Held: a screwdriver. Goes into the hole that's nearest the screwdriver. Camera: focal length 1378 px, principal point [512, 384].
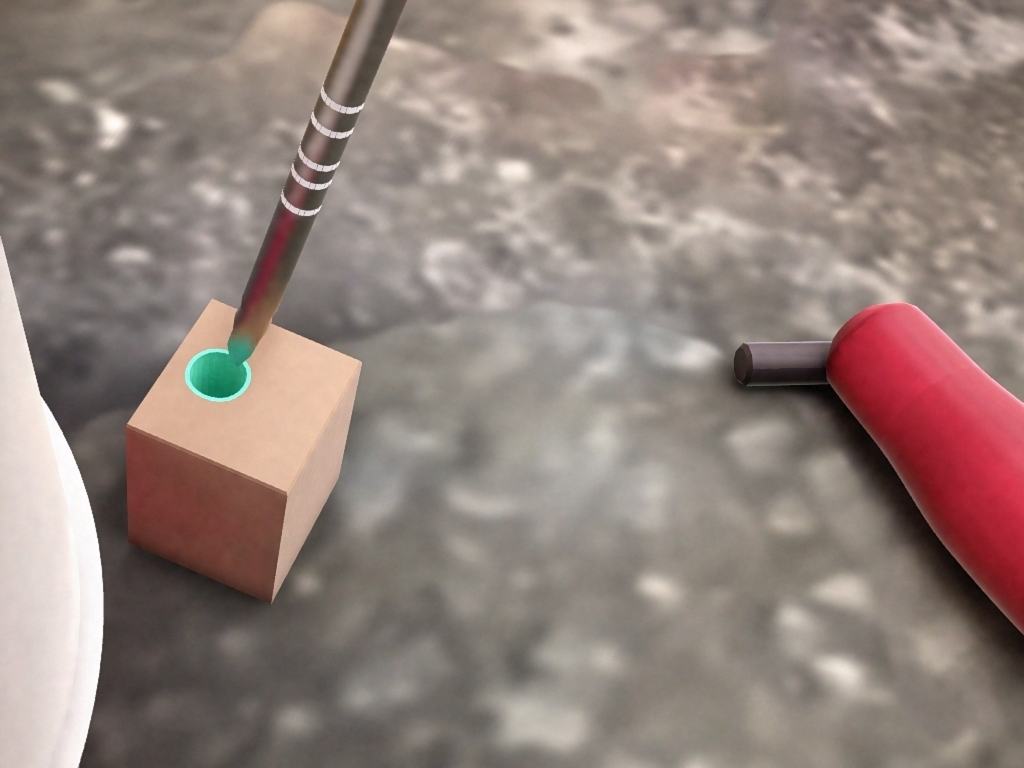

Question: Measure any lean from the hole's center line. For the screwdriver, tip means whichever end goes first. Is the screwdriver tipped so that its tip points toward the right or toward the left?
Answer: Its tip points toward the left.

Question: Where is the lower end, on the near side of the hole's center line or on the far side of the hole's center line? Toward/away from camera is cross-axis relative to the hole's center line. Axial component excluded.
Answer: Far side

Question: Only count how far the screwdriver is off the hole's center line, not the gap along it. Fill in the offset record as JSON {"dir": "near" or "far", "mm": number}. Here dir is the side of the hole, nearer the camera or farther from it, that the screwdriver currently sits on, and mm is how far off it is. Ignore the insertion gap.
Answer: {"dir": "far", "mm": 2.1}

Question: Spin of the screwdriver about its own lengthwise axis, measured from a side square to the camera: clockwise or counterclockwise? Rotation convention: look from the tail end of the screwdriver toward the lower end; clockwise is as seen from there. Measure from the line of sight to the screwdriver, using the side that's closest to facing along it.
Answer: Clockwise

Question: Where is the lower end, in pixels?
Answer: [235, 364]

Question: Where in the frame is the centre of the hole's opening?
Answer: [218, 374]

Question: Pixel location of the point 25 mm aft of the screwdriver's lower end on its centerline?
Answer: [270, 276]

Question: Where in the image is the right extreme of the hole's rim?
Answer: [247, 376]

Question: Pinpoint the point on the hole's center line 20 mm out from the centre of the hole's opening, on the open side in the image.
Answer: [222, 303]

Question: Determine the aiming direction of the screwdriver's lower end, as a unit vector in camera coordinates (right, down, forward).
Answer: [-0.38, 0.56, 0.74]

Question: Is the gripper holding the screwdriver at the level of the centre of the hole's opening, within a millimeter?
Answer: Yes

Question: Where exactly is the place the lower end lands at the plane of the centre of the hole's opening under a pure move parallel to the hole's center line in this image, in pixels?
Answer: [235, 366]

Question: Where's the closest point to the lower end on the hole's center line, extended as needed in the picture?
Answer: [218, 372]
